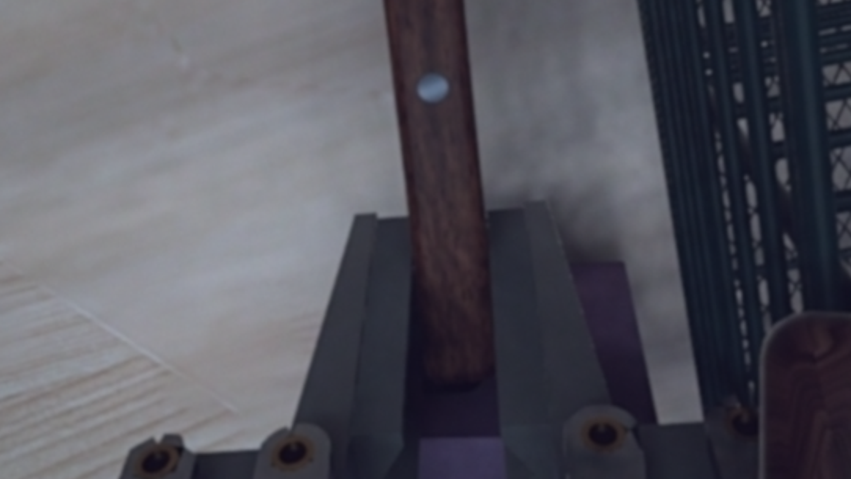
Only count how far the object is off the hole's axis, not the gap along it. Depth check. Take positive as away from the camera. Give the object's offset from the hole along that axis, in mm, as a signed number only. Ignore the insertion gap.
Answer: -2

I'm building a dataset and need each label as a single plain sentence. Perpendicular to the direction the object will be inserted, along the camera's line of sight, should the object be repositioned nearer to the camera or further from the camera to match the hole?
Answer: It should be repositioned further from the camera.

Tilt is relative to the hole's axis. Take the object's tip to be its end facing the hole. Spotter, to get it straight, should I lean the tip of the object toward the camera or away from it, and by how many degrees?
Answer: Toward the camera, 2°

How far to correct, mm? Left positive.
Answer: 5 mm

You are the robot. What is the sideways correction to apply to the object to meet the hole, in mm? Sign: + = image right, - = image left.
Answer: -5 mm

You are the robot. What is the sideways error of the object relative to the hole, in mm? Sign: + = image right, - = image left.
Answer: +5 mm

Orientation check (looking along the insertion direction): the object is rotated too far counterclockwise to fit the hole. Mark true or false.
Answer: True

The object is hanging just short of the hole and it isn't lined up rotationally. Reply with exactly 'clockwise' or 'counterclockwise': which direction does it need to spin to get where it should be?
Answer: clockwise
